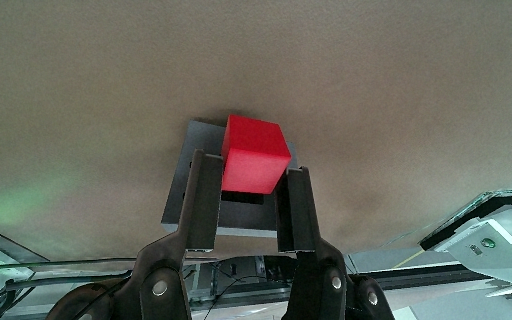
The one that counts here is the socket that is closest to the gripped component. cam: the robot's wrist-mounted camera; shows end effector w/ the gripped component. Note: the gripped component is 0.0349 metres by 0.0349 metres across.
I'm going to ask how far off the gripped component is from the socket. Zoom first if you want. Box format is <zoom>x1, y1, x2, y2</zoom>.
<zoom>190, 90, 320, 220</zoom>
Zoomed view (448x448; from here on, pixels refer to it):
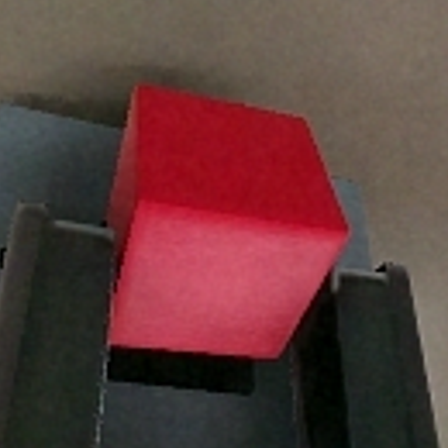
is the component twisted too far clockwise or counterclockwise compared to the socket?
counterclockwise
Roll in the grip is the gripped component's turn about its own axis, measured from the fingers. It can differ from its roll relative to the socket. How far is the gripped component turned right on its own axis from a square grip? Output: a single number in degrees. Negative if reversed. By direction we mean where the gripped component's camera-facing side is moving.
2
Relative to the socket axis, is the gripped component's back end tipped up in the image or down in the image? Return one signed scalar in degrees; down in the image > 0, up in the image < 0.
-17
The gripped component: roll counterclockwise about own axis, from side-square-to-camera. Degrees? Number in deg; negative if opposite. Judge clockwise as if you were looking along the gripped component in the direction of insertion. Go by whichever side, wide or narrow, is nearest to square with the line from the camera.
19
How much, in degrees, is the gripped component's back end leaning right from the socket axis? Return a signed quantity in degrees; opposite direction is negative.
-1
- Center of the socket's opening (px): (174, 304)
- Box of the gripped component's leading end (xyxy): [99, 219, 279, 362]
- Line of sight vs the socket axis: 27°
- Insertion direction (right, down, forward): [-0.32, 0.48, 0.81]
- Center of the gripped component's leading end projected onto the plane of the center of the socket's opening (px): (173, 306)
